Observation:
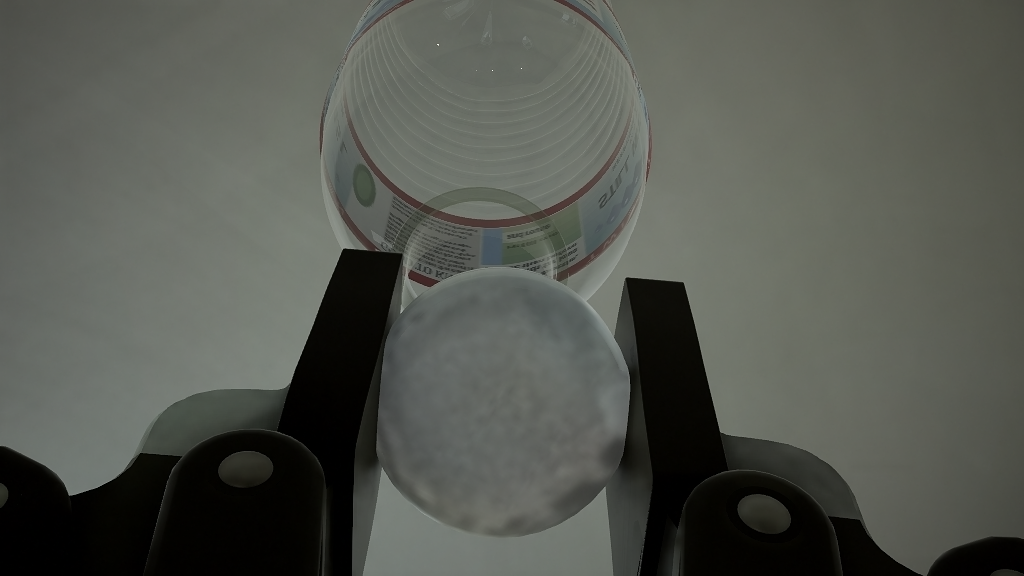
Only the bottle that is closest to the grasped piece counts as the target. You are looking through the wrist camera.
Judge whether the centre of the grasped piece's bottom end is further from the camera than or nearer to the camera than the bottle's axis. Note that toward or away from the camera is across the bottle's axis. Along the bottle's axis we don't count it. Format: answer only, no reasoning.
nearer
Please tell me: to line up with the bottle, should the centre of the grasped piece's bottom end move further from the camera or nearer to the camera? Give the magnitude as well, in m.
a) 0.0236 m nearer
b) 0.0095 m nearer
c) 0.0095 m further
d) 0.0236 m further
c
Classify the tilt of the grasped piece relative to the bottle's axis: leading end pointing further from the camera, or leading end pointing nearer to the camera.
further
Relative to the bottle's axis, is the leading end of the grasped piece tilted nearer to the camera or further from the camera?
further
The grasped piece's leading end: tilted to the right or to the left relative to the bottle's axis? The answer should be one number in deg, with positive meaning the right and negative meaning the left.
-0.7
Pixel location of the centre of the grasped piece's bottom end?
(499, 391)
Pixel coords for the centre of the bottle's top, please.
(477, 303)
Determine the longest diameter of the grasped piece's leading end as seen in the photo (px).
251
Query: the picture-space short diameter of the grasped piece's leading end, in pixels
246
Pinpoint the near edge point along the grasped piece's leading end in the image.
(503, 266)
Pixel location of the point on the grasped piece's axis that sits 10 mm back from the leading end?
(500, 409)
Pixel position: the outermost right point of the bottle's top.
(554, 306)
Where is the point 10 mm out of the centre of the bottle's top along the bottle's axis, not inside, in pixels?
(475, 339)
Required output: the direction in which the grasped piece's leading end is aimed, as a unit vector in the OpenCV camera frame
[-0.03, -0.09, 1.00]
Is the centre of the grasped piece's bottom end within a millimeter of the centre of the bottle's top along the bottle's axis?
no
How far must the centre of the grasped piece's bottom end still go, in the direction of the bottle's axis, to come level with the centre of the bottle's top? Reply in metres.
0.0362 m
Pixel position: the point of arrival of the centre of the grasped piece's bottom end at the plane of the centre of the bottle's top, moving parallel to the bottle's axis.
(501, 246)
